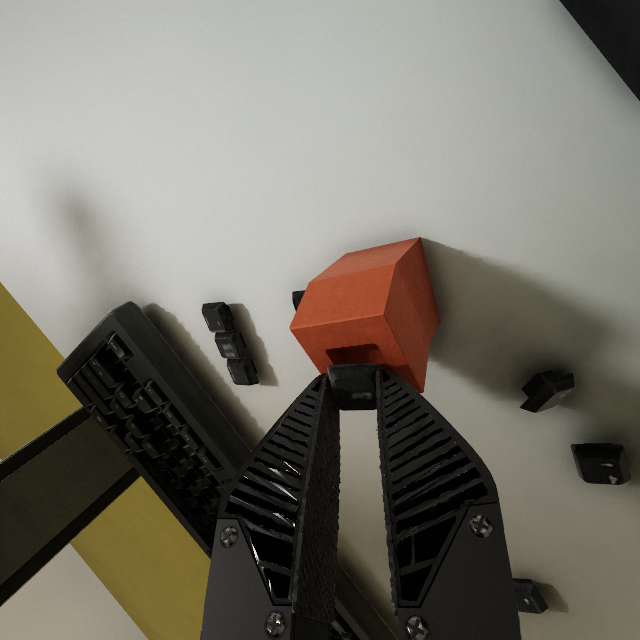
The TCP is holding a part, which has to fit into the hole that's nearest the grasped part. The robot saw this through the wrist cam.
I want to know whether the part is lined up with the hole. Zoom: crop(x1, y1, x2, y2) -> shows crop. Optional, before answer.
crop(270, 280, 420, 430)
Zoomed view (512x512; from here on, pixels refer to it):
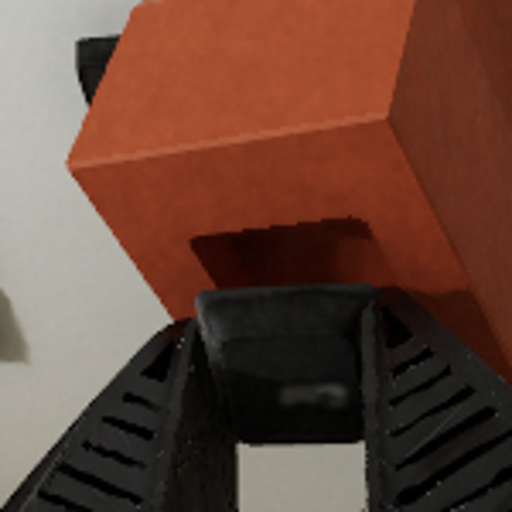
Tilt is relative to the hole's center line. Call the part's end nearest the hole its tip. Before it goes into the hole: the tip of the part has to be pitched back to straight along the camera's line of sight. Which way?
Toward the lens
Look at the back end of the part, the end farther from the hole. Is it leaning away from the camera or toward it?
Toward it
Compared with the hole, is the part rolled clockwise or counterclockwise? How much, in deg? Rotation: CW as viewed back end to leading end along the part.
14.3° clockwise
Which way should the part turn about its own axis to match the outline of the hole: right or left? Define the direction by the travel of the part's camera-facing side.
Left
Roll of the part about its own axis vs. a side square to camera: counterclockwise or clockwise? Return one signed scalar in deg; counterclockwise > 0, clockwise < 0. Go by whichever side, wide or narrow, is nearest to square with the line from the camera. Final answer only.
12.6
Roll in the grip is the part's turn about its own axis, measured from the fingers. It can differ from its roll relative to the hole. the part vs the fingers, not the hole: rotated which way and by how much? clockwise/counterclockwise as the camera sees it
clockwise, 9.1°
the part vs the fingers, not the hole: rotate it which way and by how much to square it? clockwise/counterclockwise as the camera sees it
counterclockwise, 9.1°
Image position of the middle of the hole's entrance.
(309, 290)
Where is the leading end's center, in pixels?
(300, 323)
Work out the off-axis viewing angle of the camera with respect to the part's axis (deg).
39.9
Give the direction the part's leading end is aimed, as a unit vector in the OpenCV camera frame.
[0.16, -0.53, 0.83]
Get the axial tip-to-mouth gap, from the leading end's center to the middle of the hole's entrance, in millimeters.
4
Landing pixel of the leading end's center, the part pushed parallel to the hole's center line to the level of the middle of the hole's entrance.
(308, 293)
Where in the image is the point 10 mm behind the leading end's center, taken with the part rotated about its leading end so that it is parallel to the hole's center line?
(279, 404)
